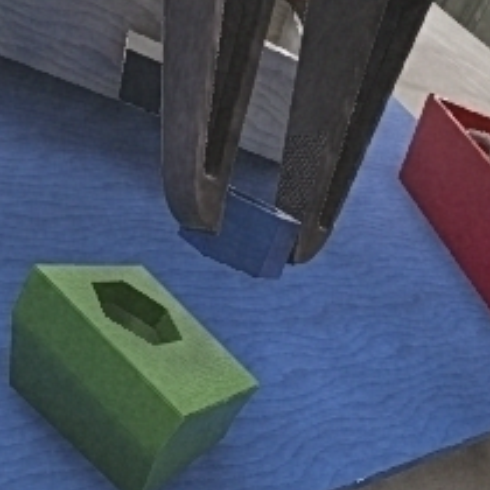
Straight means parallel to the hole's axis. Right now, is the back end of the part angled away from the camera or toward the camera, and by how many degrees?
Away from the camera, 8 degrees

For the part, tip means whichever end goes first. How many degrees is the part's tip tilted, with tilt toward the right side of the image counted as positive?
13°

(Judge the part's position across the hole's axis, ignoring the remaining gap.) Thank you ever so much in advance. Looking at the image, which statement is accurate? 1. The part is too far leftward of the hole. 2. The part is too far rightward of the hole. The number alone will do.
2

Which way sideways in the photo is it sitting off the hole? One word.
right

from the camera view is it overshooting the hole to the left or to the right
to the right

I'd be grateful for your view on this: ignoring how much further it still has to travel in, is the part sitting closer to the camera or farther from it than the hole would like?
closer

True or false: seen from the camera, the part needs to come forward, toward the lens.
False

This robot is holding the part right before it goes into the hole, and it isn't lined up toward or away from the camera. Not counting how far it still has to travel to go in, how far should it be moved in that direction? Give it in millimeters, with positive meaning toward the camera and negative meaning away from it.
-12.5 mm
